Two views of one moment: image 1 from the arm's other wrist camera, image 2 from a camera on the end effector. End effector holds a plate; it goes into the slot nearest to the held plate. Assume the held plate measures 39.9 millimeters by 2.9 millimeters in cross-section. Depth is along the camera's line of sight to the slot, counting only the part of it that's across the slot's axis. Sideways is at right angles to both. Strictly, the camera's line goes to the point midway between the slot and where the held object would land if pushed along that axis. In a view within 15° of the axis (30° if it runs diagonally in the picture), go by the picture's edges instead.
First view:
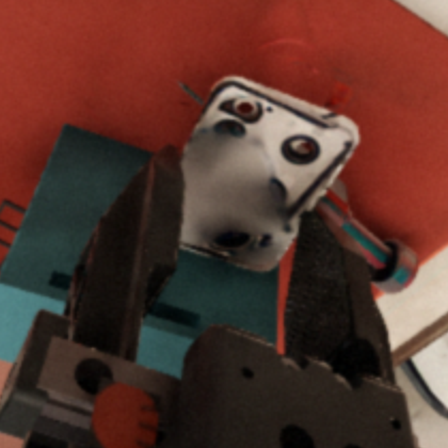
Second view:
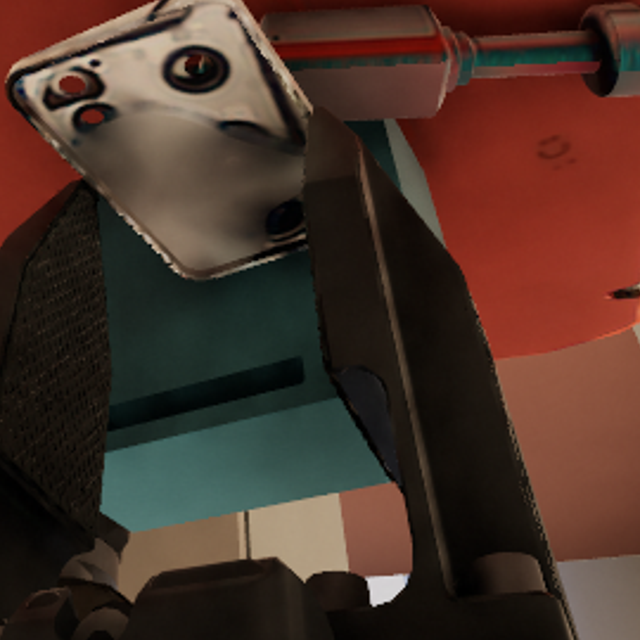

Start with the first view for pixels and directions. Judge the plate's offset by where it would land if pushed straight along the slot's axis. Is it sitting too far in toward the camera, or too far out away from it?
Too far out away from it
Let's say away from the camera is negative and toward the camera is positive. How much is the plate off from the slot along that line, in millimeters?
-26.6 mm
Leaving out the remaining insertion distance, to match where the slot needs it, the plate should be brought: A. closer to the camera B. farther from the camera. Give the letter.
A
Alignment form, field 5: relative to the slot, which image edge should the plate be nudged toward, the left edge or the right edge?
Left edge
